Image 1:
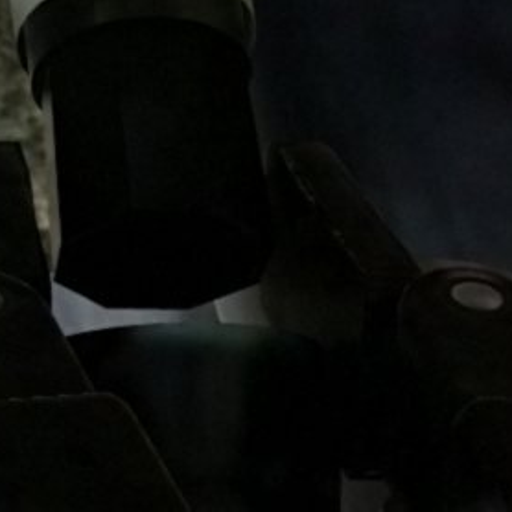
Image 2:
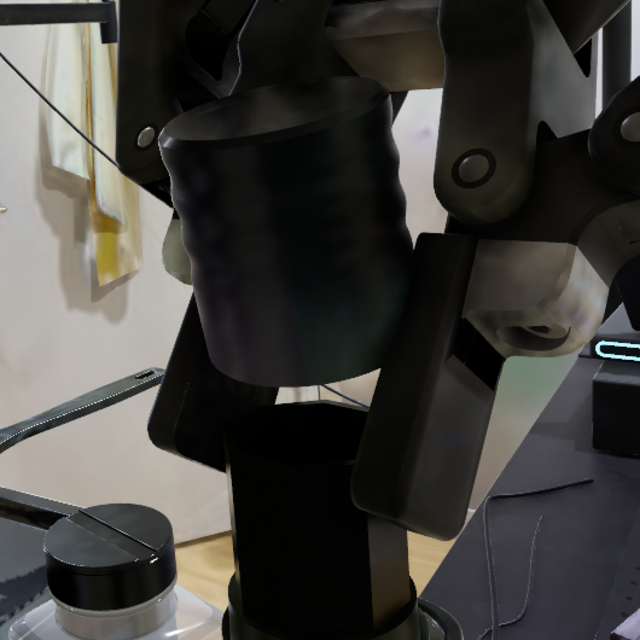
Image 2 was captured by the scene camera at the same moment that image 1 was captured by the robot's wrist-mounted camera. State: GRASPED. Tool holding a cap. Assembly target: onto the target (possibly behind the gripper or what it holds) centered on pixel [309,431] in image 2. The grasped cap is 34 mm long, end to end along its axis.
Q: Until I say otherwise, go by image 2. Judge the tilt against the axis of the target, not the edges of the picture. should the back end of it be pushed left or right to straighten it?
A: right
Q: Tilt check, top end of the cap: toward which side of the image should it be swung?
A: Right
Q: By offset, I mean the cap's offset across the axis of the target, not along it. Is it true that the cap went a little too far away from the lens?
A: Yes
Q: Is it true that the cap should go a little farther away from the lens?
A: No
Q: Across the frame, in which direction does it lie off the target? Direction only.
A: right
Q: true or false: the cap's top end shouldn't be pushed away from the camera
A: false
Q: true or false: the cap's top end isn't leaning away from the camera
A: true
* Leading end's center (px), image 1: (171, 358)
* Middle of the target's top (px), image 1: (163, 262)
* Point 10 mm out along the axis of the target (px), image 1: (173, 345)
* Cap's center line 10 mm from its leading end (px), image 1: (180, 458)
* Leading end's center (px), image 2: (313, 333)
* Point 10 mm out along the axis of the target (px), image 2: (304, 365)
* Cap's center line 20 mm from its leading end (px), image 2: (288, 204)
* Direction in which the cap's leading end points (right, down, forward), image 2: [0.24, 0.92, 0.32]
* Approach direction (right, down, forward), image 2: [0.11, 0.98, 0.20]
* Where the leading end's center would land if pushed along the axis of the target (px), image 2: (319, 419)
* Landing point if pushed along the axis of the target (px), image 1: (157, 243)
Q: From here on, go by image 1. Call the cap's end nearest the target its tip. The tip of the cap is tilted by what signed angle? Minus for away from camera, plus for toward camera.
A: +10.9°
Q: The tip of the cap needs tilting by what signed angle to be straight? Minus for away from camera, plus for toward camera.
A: -10.9°
